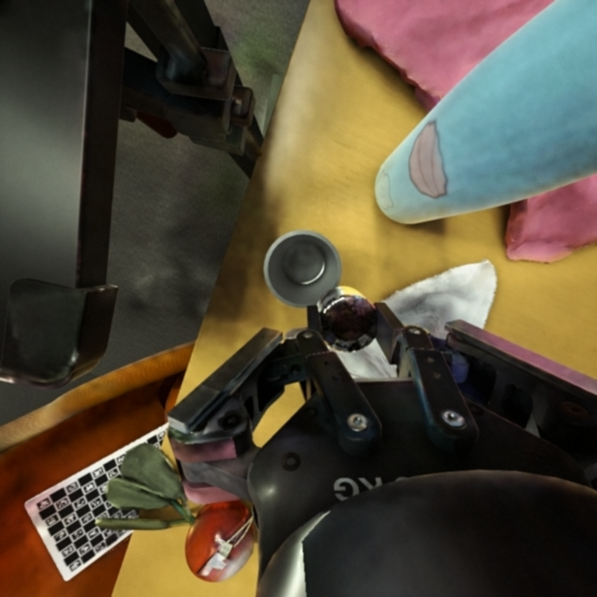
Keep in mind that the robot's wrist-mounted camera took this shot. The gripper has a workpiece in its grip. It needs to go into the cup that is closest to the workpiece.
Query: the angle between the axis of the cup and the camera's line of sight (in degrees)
5°
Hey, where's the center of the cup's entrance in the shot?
(302,270)
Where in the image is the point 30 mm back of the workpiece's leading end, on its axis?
(348,324)
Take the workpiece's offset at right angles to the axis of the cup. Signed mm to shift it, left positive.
29 mm
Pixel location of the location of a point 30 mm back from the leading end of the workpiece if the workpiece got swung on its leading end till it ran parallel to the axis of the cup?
(348,324)
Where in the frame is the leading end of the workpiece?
(342,312)
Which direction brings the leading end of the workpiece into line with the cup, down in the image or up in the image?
up
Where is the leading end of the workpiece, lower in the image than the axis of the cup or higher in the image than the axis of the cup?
lower
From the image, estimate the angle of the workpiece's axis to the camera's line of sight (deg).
17°
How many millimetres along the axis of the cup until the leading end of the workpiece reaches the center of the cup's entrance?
Hard to tell when looking along the axis: probably 0 to 15 mm. A look from the side would settle it.
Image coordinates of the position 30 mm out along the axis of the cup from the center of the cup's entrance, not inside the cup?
(301,274)
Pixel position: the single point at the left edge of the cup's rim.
(267,270)
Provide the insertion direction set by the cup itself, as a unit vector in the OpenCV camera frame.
[0.03, -0.20, 0.98]
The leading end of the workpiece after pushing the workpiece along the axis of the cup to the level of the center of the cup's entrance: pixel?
(340,308)
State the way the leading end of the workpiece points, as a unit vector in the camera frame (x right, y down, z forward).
[0.03, -0.21, 0.98]
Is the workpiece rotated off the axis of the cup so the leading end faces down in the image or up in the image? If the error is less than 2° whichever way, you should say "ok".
ok
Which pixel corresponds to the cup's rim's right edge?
(337,270)
